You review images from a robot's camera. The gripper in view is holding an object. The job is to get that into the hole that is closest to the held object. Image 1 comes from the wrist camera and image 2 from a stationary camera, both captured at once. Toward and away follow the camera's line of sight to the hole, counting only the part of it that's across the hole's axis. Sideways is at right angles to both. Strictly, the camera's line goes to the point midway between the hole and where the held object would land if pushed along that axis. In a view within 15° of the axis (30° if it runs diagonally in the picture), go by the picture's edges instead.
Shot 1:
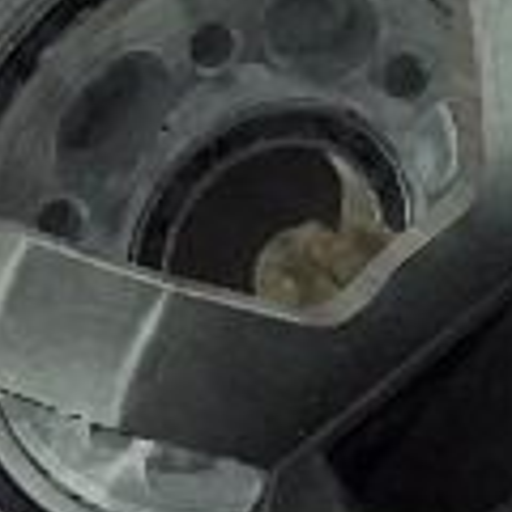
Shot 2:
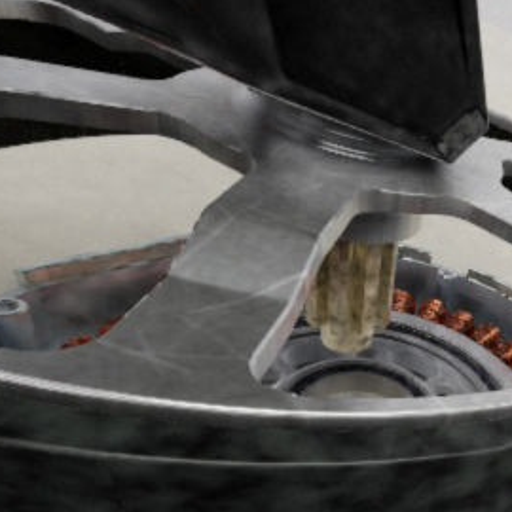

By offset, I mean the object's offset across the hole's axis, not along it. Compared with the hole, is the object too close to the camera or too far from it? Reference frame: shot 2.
Too far
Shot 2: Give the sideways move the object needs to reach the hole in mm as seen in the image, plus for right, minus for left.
+3 mm
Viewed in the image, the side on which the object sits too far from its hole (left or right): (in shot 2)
Left
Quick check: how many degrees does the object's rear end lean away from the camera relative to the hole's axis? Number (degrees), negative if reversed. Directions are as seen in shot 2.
1
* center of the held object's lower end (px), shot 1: (298, 271)
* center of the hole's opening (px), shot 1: (276, 256)
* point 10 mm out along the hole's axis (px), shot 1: (352, 311)
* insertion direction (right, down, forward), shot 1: [-0.48, -0.21, 0.85]
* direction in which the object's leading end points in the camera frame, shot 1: [-0.47, -0.20, 0.86]
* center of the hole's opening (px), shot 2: (360, 408)
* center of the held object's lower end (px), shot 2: (346, 339)
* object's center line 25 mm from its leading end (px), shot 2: (355, 160)
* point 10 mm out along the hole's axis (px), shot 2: (365, 357)
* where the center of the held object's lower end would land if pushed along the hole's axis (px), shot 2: (343, 388)
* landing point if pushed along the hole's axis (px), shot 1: (228, 220)
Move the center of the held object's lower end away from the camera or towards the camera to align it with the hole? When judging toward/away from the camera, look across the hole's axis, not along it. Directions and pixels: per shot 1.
away
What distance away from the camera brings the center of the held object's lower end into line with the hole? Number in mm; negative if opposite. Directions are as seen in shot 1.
5
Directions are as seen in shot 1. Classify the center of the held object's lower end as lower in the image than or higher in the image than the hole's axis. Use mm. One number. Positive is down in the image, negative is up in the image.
0
